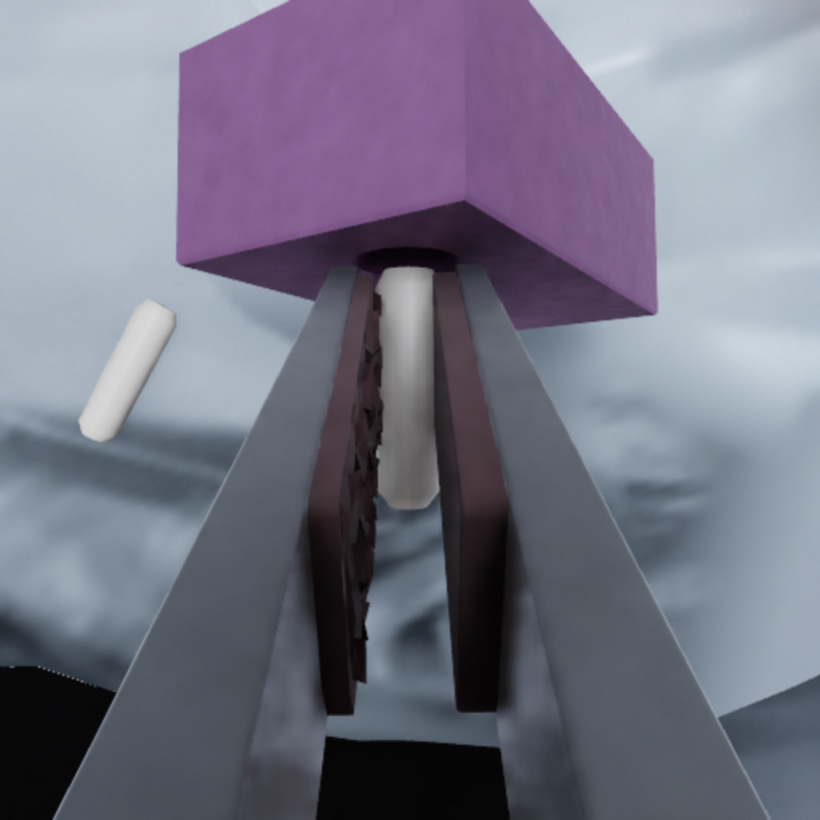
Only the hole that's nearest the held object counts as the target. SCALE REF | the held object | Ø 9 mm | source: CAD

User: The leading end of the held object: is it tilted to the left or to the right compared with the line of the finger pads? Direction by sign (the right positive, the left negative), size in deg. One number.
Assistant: 1
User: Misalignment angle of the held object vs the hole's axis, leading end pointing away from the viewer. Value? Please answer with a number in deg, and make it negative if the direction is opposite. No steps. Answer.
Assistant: -7
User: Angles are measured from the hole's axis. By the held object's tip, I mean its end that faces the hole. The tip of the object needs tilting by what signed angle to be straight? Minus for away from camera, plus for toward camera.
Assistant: -7°
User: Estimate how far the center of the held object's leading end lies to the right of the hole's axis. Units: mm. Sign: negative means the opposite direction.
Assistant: 0.2
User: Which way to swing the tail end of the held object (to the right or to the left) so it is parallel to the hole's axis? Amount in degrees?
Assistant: 0°
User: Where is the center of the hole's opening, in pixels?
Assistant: (407, 262)
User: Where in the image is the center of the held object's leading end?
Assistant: (408, 266)
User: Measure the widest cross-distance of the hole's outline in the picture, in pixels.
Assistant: 110 px
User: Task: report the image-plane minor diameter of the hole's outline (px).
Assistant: 30 px
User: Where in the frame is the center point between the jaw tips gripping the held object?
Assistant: (407, 340)
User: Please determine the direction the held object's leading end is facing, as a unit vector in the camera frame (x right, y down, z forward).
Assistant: [0.00, -1.00, -0.05]
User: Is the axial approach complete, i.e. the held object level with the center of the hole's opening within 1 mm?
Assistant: Yes
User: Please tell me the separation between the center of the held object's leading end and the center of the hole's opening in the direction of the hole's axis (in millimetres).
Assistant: 0.6 mm
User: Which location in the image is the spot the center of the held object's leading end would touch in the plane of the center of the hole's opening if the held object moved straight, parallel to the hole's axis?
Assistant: (408, 262)
